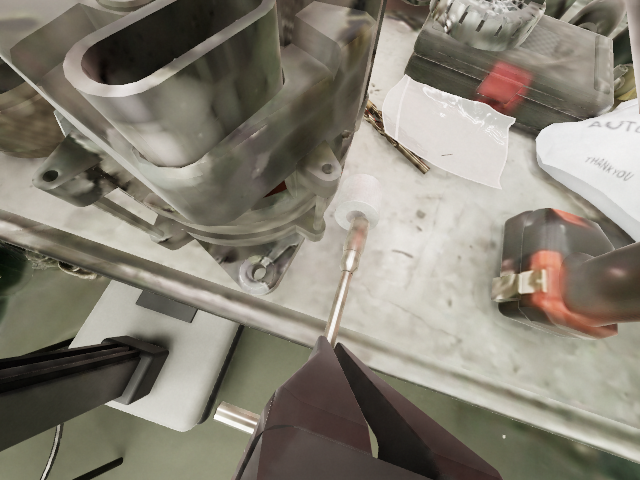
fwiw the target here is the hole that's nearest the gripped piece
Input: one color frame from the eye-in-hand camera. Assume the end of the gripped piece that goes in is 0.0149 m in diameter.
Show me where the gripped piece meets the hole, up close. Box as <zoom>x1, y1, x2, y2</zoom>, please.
<zoom>340, 180, 440, 280</zoom>
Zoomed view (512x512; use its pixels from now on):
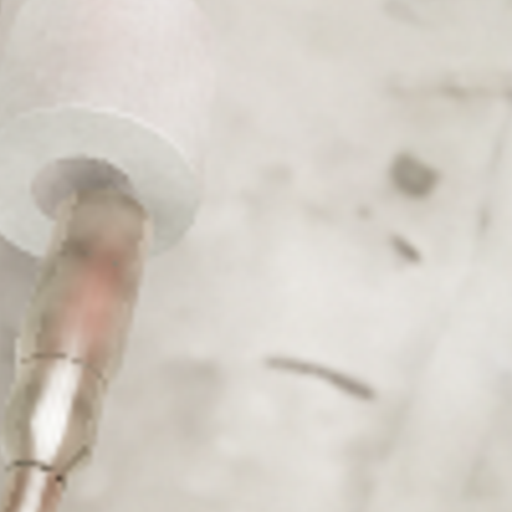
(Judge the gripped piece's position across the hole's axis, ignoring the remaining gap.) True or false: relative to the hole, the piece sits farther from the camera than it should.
True
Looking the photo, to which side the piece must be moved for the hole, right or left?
Left
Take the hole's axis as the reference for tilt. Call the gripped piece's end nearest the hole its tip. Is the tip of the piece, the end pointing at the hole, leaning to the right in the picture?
Yes
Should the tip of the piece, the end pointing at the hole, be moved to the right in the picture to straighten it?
No
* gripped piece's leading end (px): (105, 219)
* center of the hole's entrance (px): (83, 194)
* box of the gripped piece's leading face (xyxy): [56, 184, 155, 252]
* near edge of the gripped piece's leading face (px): (112, 186)
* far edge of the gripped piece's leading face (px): (99, 250)
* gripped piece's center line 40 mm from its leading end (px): (45, 442)
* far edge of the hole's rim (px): (77, 229)
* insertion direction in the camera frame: [0.24, -0.78, 0.58]
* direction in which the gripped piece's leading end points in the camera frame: [0.30, -0.77, 0.56]
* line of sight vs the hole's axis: 46°
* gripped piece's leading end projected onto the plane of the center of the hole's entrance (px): (106, 211)
